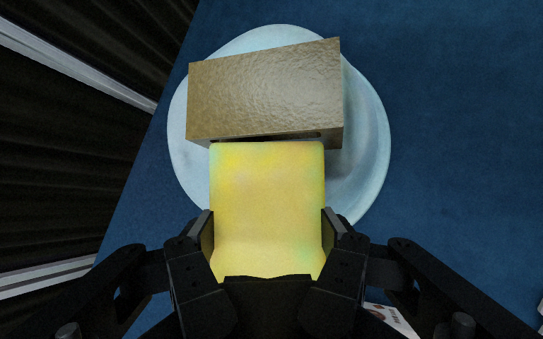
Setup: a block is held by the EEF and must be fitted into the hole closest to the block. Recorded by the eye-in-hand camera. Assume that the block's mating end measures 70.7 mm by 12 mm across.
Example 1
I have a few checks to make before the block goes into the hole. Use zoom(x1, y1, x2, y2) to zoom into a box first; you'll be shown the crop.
zoom(160, 90, 380, 310)
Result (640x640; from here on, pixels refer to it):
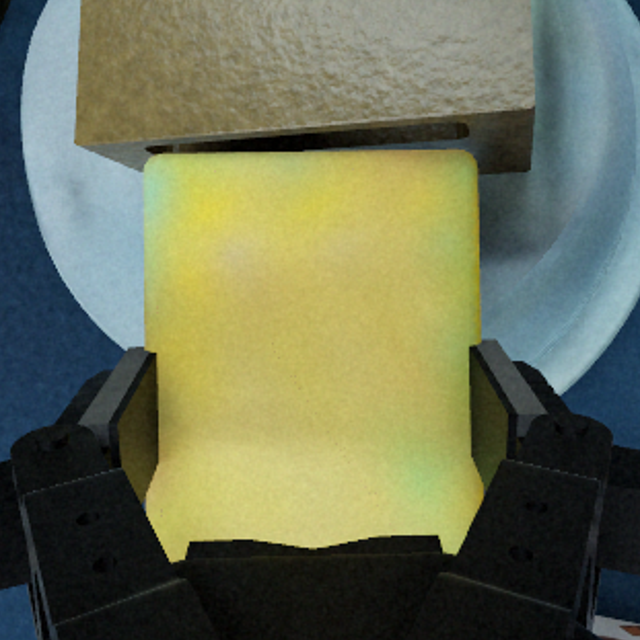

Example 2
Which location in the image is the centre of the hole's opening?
(301, 142)

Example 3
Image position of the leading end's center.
(311, 152)

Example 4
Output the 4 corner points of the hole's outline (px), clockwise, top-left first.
(138, 147), (466, 120), (470, 138), (167, 160)

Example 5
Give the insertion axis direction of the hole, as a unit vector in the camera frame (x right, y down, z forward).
[-0.01, -0.99, 0.14]

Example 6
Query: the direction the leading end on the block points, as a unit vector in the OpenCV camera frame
[-0.01, -1.00, 0.01]

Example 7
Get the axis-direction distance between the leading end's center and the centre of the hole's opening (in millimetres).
3

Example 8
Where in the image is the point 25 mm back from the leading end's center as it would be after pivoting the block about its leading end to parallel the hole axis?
(311, 267)

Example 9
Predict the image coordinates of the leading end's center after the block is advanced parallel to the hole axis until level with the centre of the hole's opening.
(311, 138)

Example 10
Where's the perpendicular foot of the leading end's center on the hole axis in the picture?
(301, 156)

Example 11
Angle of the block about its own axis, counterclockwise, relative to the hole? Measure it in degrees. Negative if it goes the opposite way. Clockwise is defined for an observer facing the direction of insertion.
-15.9

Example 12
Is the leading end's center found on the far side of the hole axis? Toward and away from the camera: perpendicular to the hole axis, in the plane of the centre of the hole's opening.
No

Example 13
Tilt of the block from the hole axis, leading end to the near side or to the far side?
Near side

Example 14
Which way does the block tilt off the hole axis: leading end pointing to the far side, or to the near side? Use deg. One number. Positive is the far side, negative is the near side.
-7.7

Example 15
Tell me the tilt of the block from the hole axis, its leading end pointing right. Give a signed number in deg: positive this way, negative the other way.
-0.5
